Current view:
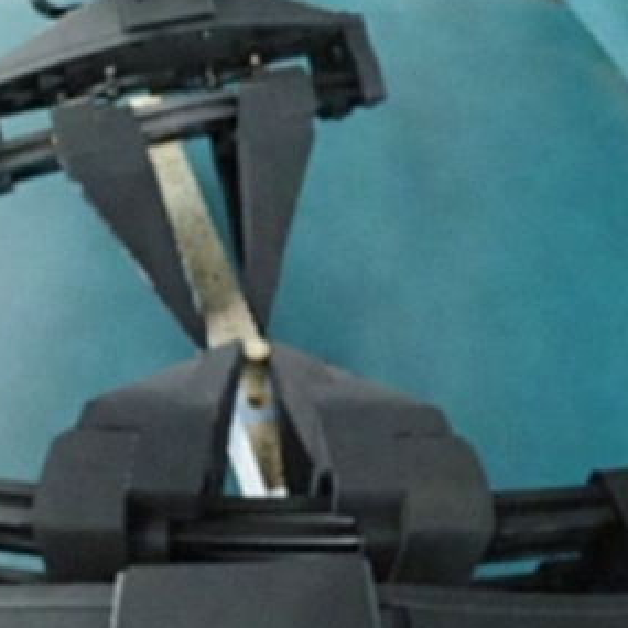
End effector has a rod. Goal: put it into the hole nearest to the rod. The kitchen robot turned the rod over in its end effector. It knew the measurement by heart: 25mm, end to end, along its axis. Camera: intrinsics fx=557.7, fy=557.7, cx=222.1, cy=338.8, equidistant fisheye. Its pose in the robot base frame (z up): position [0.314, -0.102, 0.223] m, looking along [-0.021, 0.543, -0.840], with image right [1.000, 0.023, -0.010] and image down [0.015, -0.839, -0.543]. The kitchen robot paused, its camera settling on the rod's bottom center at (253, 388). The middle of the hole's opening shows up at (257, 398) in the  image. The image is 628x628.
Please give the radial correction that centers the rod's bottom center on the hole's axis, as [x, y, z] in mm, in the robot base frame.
[1.7, -0.9, 0.0]
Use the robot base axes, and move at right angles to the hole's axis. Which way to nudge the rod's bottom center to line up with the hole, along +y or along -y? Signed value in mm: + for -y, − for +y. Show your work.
Move right ≈ 1.8 mm, along [1.00, -0.09, 0.00]
Move farther from the camera ≈ -0.8 mm, along [0.09, 1.00, 0.00]
y: 1.8 × -0.09 + -0.8 × 1.0 = -1.0 mm
Answer: 1.0
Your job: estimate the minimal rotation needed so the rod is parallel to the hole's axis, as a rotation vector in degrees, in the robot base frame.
[-1, 0, 0]
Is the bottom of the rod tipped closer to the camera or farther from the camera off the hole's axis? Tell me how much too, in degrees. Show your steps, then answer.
Bottom at (253, 388)
20 mm back along its center line: (256, 358)
If it were straight, that would be at (256, 357)
The difference has a component of 0.8 px closer to the camera
At about 2.86 px/mm, that's 0.8 / 2.86 = 0.3 mm
Its tail end leans asin(0.3 / 20) = 1° that way, so its bottom points farther from the camera
Answer: 1° farther
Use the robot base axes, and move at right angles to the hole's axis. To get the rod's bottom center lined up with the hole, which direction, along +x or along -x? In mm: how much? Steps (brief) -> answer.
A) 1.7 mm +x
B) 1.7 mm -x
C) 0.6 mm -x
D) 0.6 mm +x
Move right ≈ 1.8 mm, along [1.00, -0.09, 0.00]
Move farther from the camera ≈ -0.8 mm, along [0.09, 1.00, 0.00]
x: 1.8 × 1.0 + -0.8 × 0.09 = 1.7 mm
Answer: A
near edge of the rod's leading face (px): (252, 399)
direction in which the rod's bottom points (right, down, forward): [0.00, 0.53, 0.85]
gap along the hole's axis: 5.7 mm
